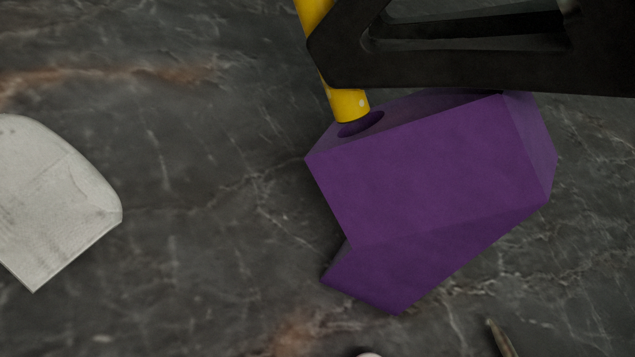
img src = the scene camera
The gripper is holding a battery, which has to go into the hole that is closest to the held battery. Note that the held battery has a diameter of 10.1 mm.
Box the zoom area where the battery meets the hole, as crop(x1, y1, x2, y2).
crop(270, 0, 500, 230)
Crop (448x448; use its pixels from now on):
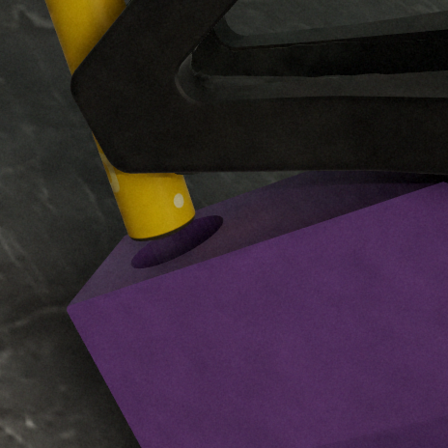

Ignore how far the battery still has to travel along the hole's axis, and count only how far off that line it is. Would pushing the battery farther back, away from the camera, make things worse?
No

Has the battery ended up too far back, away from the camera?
No

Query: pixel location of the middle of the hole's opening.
(176, 241)

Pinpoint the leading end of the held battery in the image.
(164, 231)

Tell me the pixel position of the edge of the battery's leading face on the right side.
(197, 219)

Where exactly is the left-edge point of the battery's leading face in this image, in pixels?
(131, 243)

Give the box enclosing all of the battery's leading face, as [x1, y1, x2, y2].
[131, 216, 198, 247]

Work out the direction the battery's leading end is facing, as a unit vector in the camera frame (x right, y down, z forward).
[0.33, 0.87, 0.36]

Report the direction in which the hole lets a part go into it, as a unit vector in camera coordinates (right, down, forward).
[0.46, 0.84, 0.30]

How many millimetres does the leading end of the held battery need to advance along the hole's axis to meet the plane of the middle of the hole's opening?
3.1 mm

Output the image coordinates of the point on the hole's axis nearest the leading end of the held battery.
(167, 223)

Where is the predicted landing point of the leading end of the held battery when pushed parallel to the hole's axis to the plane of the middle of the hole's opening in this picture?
(173, 249)
